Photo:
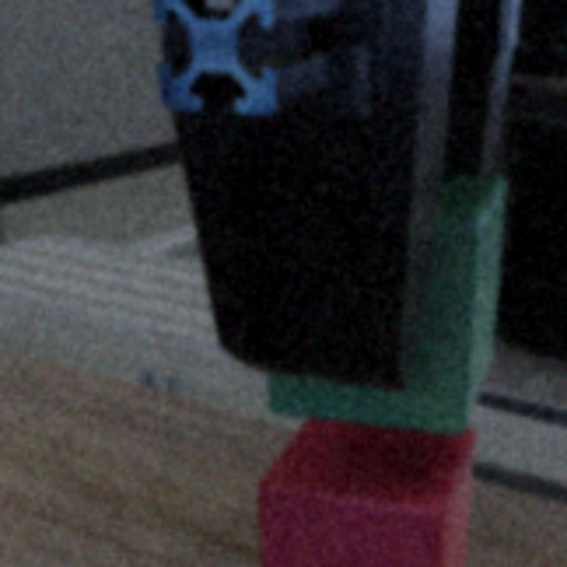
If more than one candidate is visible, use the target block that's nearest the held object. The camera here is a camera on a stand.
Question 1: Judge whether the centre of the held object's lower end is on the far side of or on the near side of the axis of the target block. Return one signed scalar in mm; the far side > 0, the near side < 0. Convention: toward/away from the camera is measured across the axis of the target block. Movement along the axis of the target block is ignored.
1.5
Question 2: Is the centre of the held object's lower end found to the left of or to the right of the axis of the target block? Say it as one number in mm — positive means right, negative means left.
2.1
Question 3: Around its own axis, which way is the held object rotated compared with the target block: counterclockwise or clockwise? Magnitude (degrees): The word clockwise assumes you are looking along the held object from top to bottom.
Counterclockwise, 1 deg
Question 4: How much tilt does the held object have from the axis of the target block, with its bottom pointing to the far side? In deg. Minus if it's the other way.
1
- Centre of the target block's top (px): (372, 451)
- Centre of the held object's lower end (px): (387, 385)
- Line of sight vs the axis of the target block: 62 deg
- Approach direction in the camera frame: [-0.01, 0.87, 0.49]
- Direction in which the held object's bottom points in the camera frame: [-0.01, 0.87, 0.50]
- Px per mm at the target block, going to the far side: 2.9
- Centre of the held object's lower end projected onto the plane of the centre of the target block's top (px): (385, 447)
